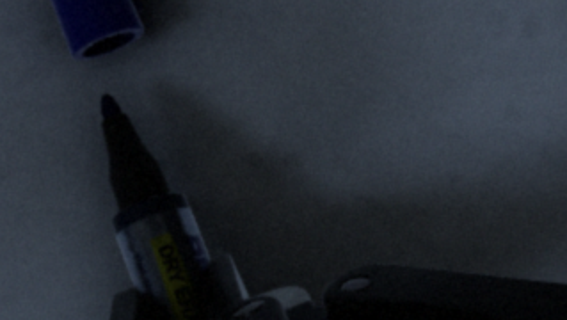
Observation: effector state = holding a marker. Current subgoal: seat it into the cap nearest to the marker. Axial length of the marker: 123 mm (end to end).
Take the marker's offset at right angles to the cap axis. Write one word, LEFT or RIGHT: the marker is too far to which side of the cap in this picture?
LEFT
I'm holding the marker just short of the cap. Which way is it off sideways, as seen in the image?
Left.
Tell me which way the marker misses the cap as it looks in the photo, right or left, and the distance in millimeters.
Left, 5 millimeters
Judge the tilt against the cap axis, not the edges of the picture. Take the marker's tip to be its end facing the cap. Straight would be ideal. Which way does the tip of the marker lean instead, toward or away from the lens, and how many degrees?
Away from the lens, 13°
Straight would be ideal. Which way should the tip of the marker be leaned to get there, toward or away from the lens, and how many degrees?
Toward the lens, 13°
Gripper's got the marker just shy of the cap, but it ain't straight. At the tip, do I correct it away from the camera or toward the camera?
Toward
